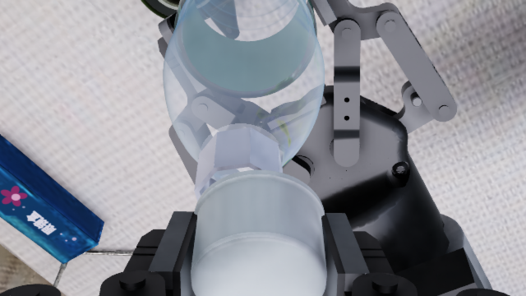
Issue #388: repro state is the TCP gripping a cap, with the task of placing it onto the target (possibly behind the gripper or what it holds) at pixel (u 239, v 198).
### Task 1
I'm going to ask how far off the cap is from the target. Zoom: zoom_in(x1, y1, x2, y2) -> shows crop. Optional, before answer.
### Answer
zoom_in(160, 6, 450, 296)
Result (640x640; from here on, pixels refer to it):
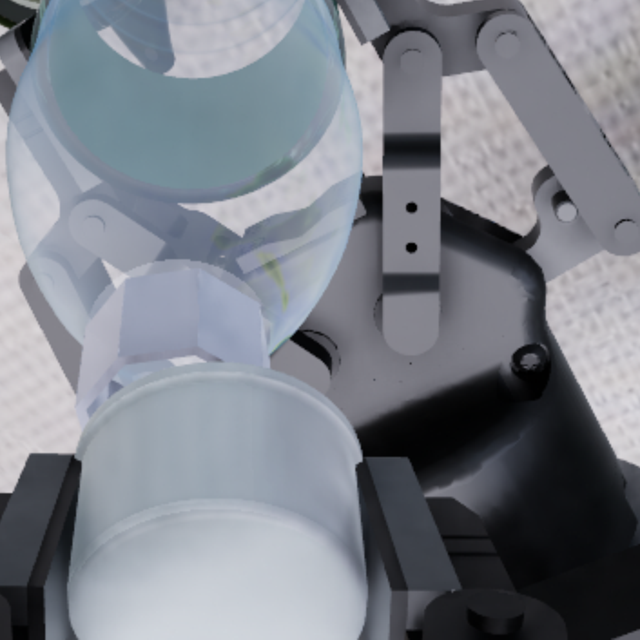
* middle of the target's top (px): (175, 425)
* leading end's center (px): (218, 471)
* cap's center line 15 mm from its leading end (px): (217, 567)
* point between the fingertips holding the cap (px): (218, 552)
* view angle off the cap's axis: 44.3°
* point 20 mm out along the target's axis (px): (171, 535)
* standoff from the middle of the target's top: 18.3 mm
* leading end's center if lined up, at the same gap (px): (171, 525)
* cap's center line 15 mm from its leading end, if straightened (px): (218, 566)
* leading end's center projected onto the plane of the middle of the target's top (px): (218, 373)
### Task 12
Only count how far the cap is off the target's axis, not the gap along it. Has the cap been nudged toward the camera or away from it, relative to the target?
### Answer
Toward it
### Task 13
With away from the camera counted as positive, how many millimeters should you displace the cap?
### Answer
9.2 mm
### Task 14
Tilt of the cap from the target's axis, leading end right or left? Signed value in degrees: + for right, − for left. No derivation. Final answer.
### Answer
+0.4
